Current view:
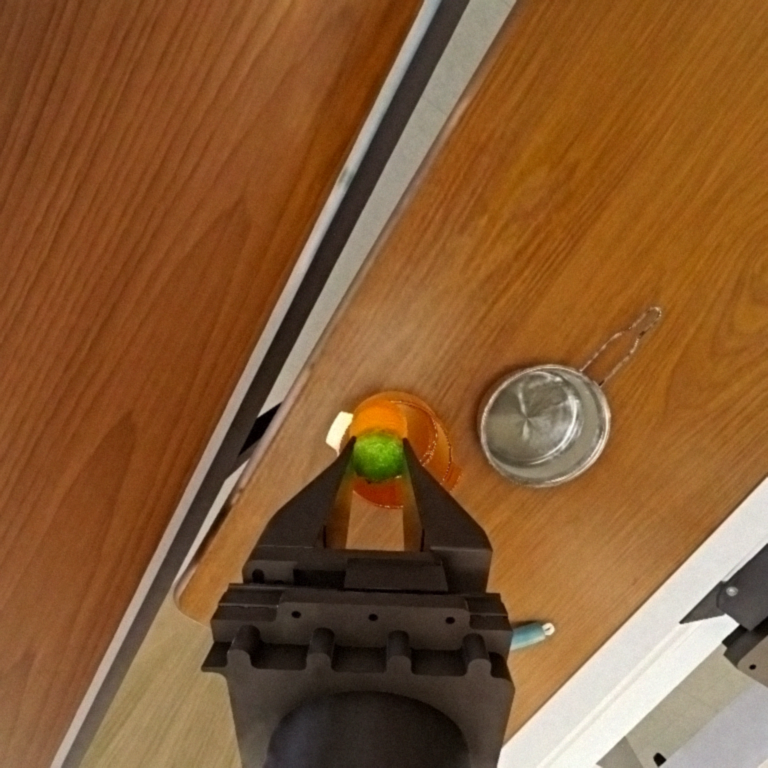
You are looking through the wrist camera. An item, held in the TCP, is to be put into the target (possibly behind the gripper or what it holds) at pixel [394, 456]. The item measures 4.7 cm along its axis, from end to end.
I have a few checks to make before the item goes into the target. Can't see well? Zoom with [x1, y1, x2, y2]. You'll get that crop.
[200, 240, 510, 550]
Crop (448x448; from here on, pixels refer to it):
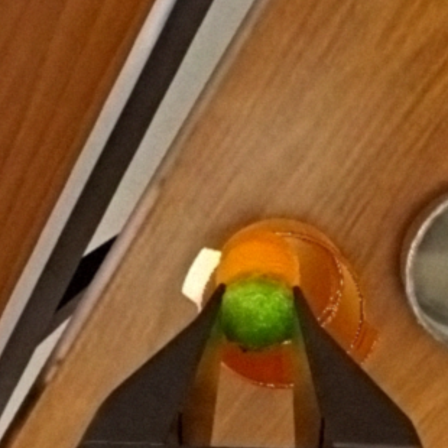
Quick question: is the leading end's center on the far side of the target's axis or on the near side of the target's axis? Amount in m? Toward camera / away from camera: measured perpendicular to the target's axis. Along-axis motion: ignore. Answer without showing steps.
near side, 0.026 m
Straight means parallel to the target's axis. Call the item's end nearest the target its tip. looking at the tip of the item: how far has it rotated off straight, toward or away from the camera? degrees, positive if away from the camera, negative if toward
-8°
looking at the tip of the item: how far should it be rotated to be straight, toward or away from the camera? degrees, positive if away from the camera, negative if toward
+8°
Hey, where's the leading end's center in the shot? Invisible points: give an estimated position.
(259, 265)
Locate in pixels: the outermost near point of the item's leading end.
(258, 228)
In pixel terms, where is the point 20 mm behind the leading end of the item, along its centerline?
(257, 286)
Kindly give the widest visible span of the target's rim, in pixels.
159 px
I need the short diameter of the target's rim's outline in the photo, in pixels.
147 px
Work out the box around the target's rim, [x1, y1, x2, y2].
[202, 237, 360, 384]
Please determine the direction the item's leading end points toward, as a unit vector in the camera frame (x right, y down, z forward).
[0.01, -0.31, 0.95]
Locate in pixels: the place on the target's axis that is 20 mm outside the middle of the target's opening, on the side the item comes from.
(282, 333)
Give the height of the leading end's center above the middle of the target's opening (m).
0.005 m
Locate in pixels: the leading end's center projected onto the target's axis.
(281, 317)
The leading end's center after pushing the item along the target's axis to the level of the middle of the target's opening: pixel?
(259, 262)
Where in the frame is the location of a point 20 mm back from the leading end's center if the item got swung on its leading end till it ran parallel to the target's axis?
(257, 280)
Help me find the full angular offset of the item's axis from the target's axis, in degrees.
8 degrees
